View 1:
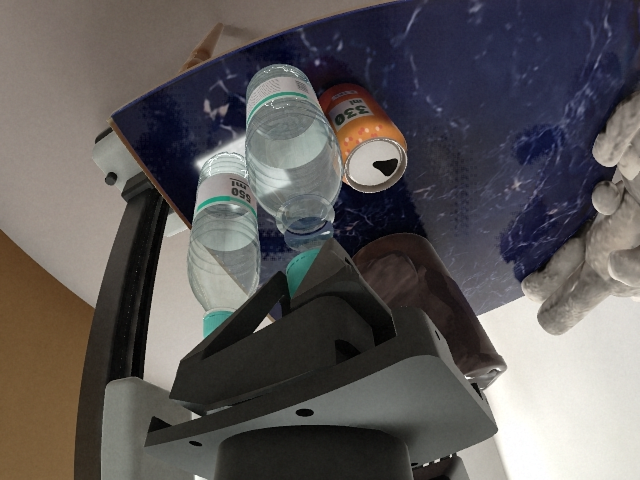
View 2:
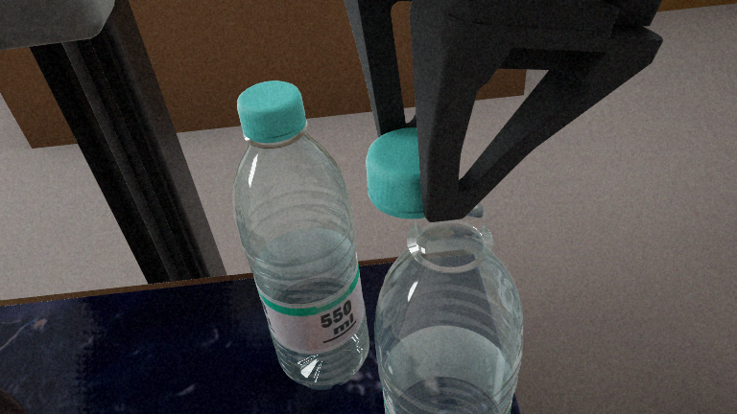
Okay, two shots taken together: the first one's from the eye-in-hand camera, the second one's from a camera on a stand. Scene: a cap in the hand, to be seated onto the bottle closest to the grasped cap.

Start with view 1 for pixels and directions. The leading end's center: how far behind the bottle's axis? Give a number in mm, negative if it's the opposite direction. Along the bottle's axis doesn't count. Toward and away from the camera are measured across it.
+13.2

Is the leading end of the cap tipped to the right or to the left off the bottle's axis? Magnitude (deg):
0.4° left
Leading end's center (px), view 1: [315, 268]
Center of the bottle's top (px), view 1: [305, 219]
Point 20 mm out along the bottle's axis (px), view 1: [311, 246]
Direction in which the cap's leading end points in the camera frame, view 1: [-0.18, -0.71, 0.68]
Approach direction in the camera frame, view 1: [-0.18, -0.72, 0.67]
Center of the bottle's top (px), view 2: [449, 238]
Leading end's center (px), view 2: [412, 188]
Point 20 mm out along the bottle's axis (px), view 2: [450, 198]
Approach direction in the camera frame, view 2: [0.08, 0.75, 0.66]
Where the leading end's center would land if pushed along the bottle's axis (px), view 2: [414, 238]
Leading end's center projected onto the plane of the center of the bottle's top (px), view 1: [308, 235]

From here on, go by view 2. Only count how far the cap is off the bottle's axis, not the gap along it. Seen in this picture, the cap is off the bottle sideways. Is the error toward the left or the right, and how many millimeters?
Toward the left, 13.2 mm

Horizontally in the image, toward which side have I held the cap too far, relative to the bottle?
The left.
